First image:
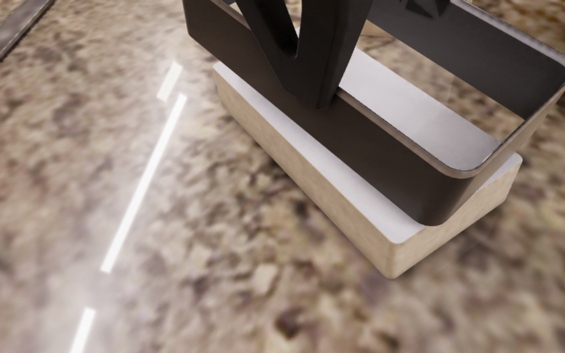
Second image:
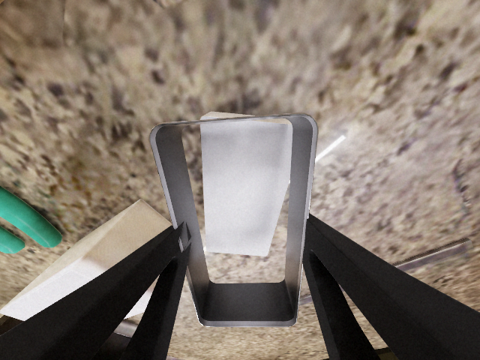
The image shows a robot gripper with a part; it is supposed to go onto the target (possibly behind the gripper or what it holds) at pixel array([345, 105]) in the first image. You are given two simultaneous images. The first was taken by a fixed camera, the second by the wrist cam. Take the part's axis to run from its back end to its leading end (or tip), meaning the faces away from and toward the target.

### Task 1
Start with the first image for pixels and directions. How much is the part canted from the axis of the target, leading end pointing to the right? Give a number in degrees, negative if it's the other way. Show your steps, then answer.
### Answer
Leading end at (347, 74)
10 mm back along its center line: (351, 49)
If it were straight, that would be at (347, 46)
The difference has a component of 4.1 px to the right
At about 3.42 px/mm, that's 4.1 / 3.42 = 1.2 mm
Its back end leans asin(1.2 / 10) = 7° that way, so its leading end points to the left
So: -7
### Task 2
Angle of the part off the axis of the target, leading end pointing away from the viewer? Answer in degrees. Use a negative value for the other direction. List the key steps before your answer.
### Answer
If it were straight, the part would be seen about 54° from end-on
It's seen about 48° from end-on
Its back end leans 54 - 48 = 6° toward the viewer, so its leading end points away from the viewer
So: +6
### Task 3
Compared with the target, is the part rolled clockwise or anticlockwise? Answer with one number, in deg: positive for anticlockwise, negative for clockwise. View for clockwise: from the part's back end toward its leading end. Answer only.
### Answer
+9
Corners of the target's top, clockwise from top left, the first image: (209, 65), (315, 18), (528, 159), (395, 249)
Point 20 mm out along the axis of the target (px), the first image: (346, 53)
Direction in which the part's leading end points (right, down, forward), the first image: [-0.03, 0.56, 0.83]
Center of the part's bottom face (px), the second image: (242, 219)
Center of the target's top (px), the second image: (242, 205)
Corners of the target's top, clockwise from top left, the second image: (198, 113), (307, 124), (267, 257), (205, 251)
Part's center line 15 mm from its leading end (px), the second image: (241, 238)
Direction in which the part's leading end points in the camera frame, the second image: [0.03, -0.35, 0.93]
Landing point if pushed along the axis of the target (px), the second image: (242, 205)
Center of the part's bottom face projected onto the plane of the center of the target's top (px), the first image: (346, 105)
